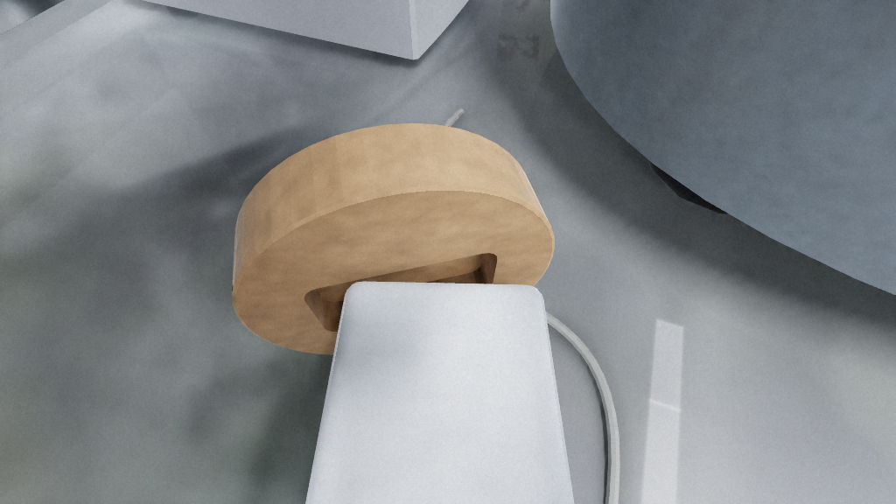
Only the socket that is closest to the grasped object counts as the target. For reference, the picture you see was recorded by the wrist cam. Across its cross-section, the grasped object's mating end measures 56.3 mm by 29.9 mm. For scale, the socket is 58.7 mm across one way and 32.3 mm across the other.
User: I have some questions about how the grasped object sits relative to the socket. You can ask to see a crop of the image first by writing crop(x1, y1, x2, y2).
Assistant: crop(190, 44, 650, 504)
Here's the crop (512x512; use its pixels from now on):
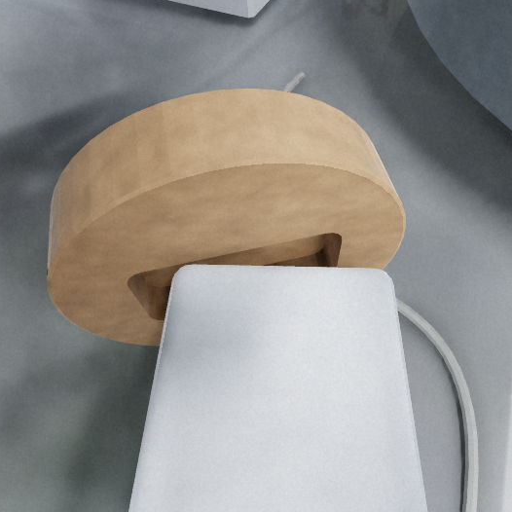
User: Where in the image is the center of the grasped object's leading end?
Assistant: [283, 287]
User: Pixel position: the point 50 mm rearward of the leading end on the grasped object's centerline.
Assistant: [279, 496]
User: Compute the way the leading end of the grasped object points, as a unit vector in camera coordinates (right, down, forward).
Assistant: [0.01, -0.81, 0.59]
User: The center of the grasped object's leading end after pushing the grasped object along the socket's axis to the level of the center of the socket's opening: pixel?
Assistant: [277, 266]
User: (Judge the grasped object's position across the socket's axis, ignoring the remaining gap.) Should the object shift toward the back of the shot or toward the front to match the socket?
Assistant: Toward the back
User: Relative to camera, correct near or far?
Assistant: Far
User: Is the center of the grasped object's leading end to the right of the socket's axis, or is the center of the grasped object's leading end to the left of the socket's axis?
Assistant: Right
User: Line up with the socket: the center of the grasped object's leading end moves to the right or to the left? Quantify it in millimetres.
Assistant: Left, 11 mm
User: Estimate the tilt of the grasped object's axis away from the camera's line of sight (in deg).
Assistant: 61°
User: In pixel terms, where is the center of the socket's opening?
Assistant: [242, 279]
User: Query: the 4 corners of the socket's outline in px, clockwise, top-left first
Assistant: [121, 276], [344, 229], [333, 282], [153, 323]
